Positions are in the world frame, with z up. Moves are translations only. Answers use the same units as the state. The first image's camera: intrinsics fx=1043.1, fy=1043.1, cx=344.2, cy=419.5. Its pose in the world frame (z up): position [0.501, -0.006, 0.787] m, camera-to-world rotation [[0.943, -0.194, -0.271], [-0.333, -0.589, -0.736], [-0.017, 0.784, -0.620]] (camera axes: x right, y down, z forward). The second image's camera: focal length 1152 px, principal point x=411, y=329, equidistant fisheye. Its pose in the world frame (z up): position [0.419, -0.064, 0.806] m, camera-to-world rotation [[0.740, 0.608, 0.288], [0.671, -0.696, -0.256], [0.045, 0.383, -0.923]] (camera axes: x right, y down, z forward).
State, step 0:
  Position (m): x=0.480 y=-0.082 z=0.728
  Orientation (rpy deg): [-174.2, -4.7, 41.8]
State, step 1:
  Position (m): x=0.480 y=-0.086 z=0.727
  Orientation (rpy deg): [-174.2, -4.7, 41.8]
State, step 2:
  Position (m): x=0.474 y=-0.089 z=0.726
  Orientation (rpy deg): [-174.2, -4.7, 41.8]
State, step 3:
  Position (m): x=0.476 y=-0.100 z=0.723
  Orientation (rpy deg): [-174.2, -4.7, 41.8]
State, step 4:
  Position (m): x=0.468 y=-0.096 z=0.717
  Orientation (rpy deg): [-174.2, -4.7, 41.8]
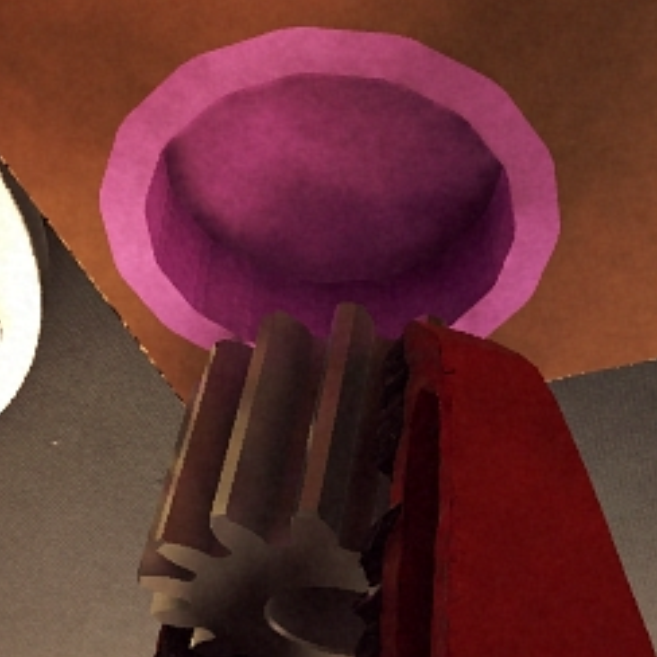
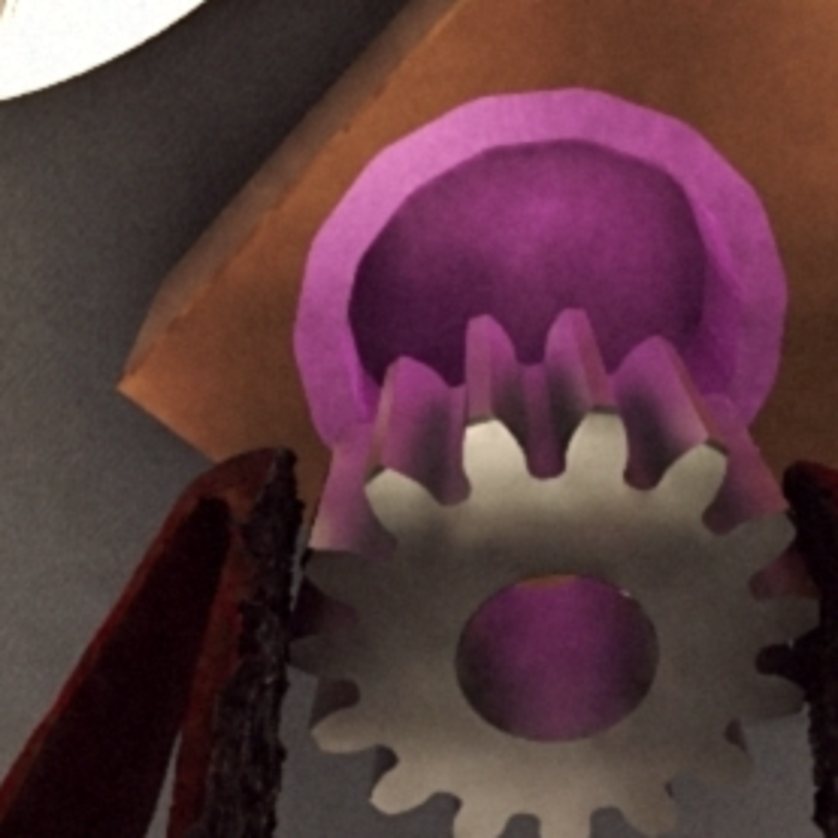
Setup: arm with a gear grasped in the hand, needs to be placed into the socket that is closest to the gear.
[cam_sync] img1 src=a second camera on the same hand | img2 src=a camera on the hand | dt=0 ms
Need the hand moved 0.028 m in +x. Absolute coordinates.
x=0.496 y=-0.096 z=0.717
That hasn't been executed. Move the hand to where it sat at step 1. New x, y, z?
x=0.480 y=-0.086 z=0.727
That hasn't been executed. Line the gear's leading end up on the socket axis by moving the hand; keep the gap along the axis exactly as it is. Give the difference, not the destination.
x=-0.003 y=0.009 z=0.000
